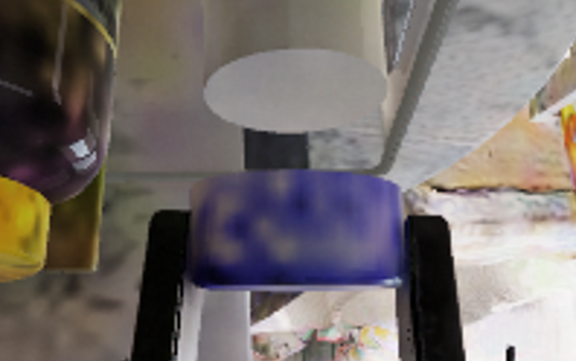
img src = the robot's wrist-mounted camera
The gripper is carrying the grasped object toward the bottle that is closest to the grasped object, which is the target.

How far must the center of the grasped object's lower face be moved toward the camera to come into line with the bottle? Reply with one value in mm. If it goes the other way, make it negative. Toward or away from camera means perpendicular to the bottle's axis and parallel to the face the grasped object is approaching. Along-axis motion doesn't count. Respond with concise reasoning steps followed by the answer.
Leading end at [295, 190], bottle at [294, 96]
Gap along the axis ≈ 18.7 mm
Pushed straight on, it lands at [294, 96]
Its miss has a component of 0.1 px away from the camera
Scale that way ≈ 2.3 px/mm
Offset = 0.1 / 2.3 = 0.0 mm
So: 0.0
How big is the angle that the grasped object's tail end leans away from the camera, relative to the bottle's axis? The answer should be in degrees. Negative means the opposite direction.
8
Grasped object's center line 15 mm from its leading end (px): [295, 273]
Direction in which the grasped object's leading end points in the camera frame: [0.00, -0.98, 0.19]
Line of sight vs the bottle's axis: 64°
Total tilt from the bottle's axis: 8°
